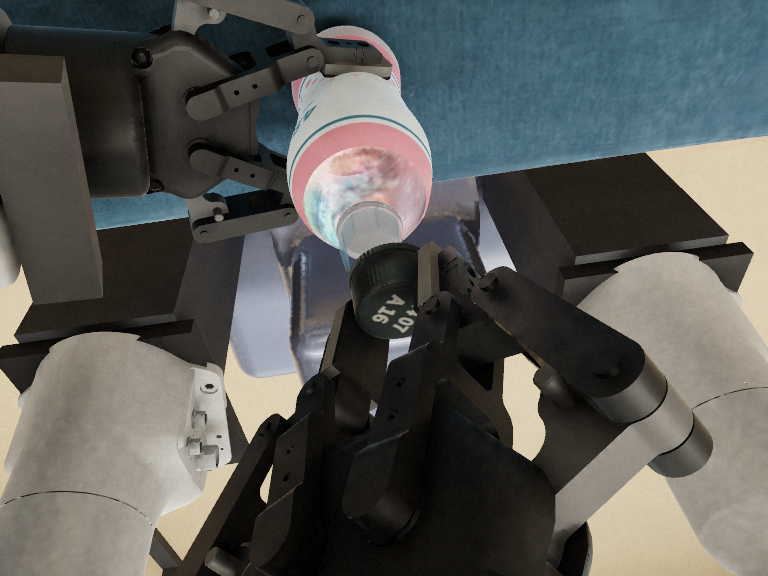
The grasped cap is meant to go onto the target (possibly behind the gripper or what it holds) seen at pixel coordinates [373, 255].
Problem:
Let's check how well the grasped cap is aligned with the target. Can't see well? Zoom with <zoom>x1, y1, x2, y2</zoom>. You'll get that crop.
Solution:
<zoom>320, 150, 500, 330</zoom>
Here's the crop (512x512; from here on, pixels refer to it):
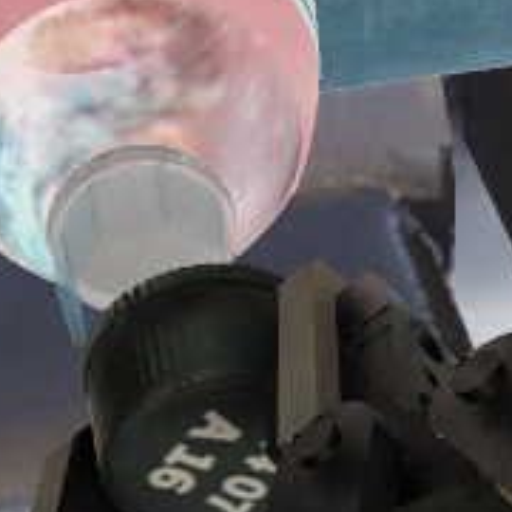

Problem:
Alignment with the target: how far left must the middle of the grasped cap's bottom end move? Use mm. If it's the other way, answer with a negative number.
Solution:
+5.2

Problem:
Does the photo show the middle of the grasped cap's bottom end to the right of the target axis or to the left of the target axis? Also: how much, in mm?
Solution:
right, 5.2 mm

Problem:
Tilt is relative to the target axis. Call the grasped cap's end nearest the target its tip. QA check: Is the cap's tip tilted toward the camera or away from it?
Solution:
The tip is tilted 6° toward the camera.

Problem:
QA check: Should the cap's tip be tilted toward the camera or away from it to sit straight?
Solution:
The tip should be tilted 6° away from the camera.
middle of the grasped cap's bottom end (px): [202, 354]
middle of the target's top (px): [152, 299]
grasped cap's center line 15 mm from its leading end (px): [222, 441]
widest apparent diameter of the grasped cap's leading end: 245 px
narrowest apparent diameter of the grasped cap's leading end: 171 px
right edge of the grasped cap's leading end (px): [323, 331]
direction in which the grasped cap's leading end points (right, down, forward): [-0.15, -0.72, 0.68]
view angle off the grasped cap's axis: 46°
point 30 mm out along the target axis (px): [175, 449]
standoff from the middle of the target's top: 13.8 mm
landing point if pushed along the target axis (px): [190, 289]
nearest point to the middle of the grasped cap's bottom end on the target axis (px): [162, 363]
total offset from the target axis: 5.3 mm
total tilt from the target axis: 7°
